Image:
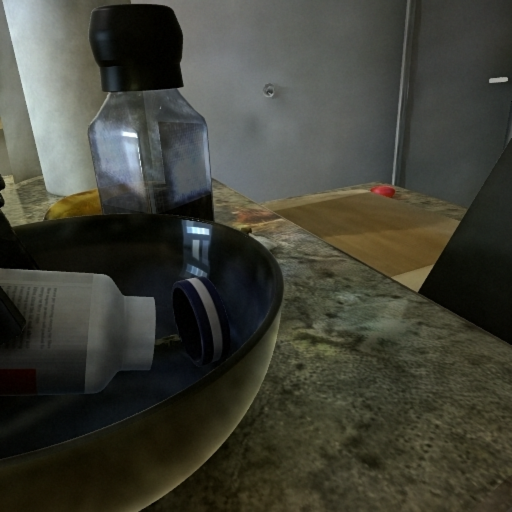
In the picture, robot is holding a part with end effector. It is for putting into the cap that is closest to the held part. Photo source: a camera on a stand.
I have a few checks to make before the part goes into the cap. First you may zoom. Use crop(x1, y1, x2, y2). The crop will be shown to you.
crop(0, 200, 240, 440)
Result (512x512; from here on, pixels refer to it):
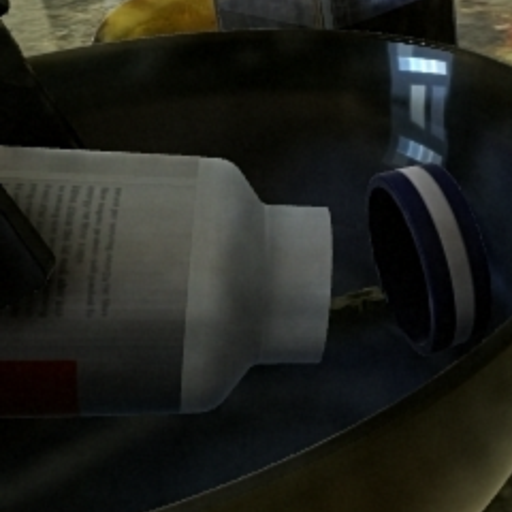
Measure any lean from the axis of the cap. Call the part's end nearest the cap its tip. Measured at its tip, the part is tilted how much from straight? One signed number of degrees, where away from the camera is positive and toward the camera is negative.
-4°
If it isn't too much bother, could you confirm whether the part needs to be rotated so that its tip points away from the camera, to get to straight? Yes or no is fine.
Yes
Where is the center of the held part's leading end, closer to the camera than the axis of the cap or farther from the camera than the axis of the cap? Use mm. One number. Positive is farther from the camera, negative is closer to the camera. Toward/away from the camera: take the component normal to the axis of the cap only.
+2
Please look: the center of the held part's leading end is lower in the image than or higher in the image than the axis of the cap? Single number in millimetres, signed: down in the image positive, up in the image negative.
-1
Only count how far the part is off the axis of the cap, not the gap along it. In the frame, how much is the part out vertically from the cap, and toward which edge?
1 mm, toward the top edge
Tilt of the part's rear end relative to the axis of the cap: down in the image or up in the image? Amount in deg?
Up, 18°
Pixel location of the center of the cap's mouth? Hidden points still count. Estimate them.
[397, 265]
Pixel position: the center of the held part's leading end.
[321, 284]
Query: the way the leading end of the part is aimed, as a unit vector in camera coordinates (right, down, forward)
[0.94, 0.07, 0.32]
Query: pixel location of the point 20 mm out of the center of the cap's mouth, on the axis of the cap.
[305, 294]
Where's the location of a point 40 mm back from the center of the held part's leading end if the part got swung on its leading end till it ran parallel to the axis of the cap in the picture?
[115, 348]
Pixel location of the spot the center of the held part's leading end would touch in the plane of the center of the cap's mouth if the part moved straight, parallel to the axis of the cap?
[394, 261]
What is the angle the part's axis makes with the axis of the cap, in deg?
19°
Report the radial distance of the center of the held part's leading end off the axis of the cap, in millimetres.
2 mm
